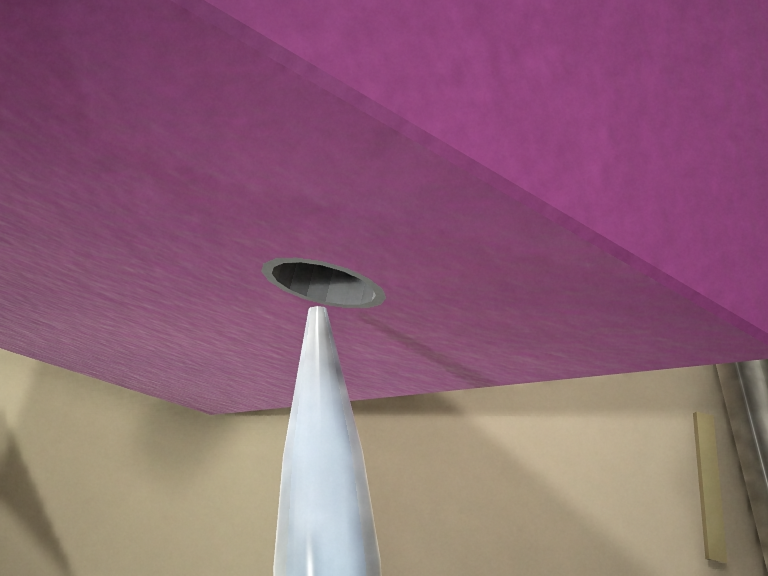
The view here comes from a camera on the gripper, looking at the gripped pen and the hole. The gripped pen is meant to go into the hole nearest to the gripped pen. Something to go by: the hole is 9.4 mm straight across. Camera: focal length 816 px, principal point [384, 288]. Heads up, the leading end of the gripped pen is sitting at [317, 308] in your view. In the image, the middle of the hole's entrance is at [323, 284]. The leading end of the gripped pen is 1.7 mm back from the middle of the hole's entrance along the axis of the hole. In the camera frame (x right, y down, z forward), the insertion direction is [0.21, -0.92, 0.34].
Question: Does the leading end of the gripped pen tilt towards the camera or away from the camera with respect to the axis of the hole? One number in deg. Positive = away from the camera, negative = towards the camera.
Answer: 0
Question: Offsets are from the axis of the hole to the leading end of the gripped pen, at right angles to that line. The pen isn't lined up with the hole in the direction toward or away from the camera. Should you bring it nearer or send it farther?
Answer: Nearer
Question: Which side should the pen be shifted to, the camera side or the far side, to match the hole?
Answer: The camera side, 2.1 mm.
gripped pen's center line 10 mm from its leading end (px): [321, 418]
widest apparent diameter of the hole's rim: 105 px
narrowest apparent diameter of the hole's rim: 34 px
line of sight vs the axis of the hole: 71°
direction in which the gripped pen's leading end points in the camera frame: [-0.06, -0.95, 0.30]
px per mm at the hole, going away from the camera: 3.6
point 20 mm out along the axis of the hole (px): [265, 511]
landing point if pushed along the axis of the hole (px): [321, 291]
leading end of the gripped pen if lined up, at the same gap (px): [319, 302]
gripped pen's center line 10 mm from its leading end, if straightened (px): [290, 415]
